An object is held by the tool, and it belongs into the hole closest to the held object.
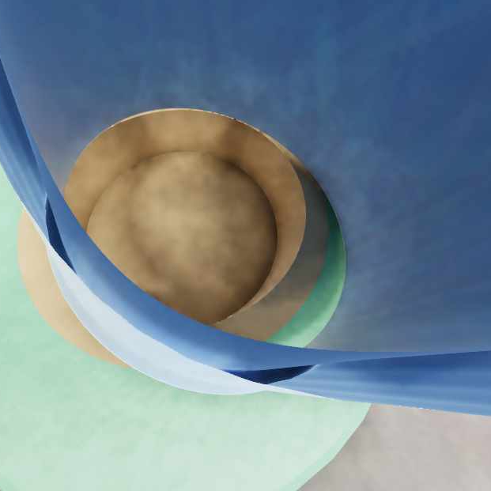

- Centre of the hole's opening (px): (181, 180)
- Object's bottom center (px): (221, 189)
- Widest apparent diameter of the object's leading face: 322 px
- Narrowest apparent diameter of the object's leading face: 267 px
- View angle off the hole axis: 38°
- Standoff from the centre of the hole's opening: 1.00 cm
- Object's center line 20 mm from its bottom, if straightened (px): (231, 135)
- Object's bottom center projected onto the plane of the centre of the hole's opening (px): (217, 206)

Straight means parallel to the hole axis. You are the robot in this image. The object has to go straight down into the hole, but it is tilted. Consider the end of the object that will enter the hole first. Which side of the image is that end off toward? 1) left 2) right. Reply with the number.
1

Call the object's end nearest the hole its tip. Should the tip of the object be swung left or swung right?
It should be swung right.

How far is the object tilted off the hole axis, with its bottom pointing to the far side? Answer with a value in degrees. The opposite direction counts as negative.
-1

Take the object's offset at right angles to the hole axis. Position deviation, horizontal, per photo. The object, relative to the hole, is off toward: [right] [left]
Right

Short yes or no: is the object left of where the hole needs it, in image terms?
No

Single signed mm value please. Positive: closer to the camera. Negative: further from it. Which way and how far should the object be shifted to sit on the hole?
-10.6

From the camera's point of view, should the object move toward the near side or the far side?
Toward the far side.
